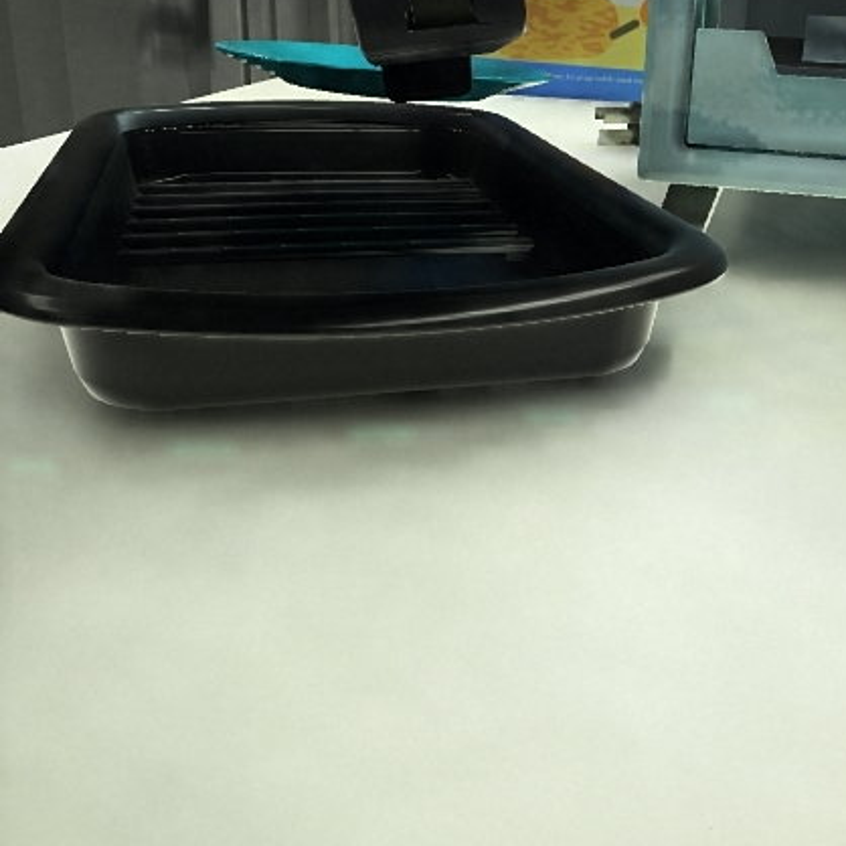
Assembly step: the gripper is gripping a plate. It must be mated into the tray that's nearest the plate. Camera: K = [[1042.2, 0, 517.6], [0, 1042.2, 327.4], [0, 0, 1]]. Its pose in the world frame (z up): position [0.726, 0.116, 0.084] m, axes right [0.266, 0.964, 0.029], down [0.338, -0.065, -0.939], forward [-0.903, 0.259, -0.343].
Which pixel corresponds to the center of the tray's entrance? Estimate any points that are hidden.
(335, 164)

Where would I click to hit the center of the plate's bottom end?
(385, 88)

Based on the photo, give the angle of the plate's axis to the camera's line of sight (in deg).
85 degrees

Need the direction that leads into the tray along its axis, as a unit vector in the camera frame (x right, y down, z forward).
[-0.03, 0.94, 0.34]

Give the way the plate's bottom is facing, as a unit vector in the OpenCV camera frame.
[-0.10, 0.95, 0.30]

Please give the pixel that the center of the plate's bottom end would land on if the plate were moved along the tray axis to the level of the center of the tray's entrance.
(386, 150)

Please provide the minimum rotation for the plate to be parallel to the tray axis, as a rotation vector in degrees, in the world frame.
[5, 1, 0]

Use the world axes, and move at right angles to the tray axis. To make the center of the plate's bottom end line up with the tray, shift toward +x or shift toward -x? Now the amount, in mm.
Hard to tell from this view: somewhere between 16.0 mm +x and 27.0 mm +x. A closer look or another angle would help.

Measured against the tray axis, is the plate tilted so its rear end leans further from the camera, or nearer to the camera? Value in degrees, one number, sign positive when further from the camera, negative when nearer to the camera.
2

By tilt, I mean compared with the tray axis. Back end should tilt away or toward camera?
toward

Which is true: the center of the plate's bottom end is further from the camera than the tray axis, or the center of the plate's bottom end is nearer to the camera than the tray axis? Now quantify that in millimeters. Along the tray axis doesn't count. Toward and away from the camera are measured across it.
Hard to tell from this view: probably between 17.0 mm further and 29.0 mm further. A closer look or another angle would help.

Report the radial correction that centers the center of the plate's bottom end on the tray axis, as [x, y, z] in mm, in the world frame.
[20.2, -17.6, 0.0]

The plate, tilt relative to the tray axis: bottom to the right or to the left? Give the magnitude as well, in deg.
left, 4 degrees
